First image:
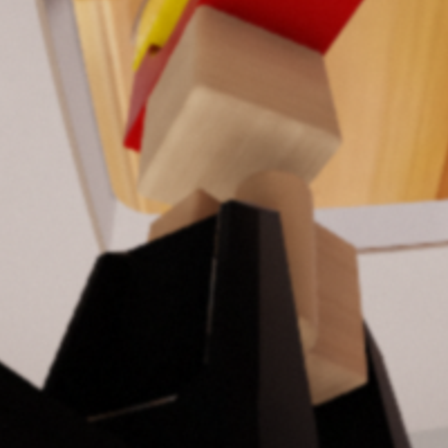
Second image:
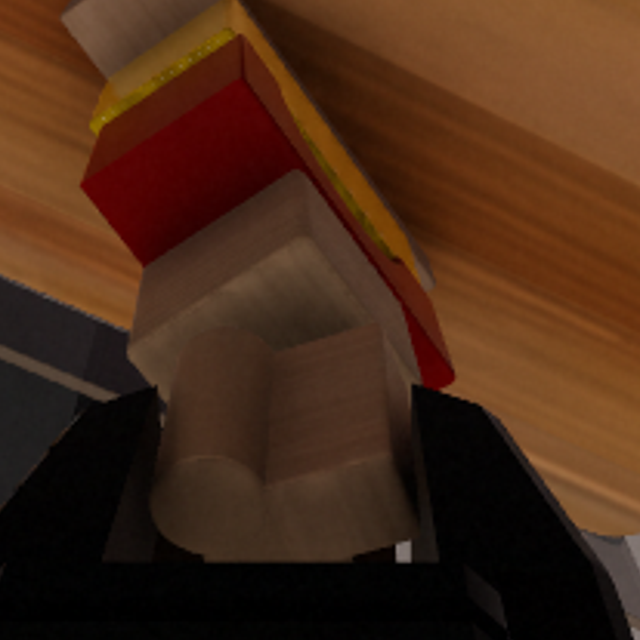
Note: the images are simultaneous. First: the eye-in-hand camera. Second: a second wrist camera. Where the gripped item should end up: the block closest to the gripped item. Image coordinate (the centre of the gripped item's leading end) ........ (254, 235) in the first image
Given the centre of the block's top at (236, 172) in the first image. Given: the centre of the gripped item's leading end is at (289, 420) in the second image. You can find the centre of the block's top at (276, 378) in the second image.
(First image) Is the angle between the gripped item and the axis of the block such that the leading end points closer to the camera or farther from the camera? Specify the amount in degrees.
1° farther

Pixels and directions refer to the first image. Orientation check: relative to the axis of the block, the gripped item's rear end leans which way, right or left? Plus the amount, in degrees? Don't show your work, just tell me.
5° left

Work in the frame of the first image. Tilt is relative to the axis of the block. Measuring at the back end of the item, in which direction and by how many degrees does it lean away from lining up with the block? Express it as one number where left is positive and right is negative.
+5°
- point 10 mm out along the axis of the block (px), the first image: (237, 214)
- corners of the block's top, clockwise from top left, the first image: (195, 88), (346, 144), (269, 239), (133, 197)
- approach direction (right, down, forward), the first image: [-0.06, -0.59, 0.80]
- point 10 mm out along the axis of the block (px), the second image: (278, 417)
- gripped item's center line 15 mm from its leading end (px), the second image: (286, 499)
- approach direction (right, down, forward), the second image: [-0.01, -0.36, 0.93]
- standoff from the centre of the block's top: 14.7 mm
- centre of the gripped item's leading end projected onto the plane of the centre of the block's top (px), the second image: (286, 362)
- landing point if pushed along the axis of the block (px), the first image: (250, 172)

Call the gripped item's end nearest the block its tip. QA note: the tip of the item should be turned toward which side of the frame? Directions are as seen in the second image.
Left

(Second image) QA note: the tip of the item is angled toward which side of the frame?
Right

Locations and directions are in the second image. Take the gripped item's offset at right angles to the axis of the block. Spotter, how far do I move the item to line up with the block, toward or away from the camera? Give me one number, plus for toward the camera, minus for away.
-2.3 mm

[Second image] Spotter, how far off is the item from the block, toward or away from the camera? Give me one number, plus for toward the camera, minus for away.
+2.3 mm
